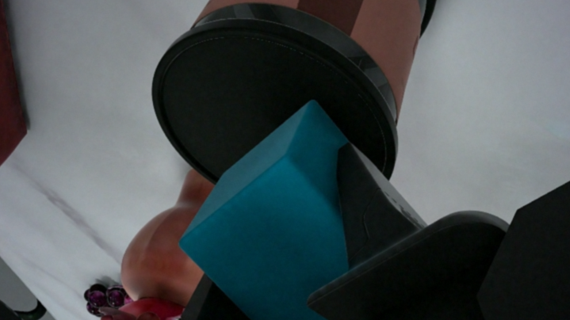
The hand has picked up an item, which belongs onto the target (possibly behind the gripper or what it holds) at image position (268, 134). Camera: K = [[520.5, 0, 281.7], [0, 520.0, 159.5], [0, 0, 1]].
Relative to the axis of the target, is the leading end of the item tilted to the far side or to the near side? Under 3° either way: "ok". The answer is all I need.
far side

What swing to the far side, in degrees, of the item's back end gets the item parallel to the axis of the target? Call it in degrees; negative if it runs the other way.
24

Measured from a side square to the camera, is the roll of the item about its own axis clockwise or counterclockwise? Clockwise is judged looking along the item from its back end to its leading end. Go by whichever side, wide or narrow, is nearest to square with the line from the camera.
clockwise

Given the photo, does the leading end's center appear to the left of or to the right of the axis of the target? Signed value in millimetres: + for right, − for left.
18.8

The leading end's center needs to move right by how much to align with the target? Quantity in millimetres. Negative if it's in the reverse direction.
-18.8

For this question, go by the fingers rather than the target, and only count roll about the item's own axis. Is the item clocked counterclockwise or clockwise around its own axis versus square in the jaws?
clockwise

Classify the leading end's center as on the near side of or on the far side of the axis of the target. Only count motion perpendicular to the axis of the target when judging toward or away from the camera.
near side

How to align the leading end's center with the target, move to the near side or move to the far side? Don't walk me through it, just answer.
far side

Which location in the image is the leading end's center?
(308, 186)

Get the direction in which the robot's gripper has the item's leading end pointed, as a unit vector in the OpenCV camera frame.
[0.18, -0.42, 0.89]

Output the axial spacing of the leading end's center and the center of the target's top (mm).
18.1 mm

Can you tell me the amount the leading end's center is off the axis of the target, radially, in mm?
19.4 mm
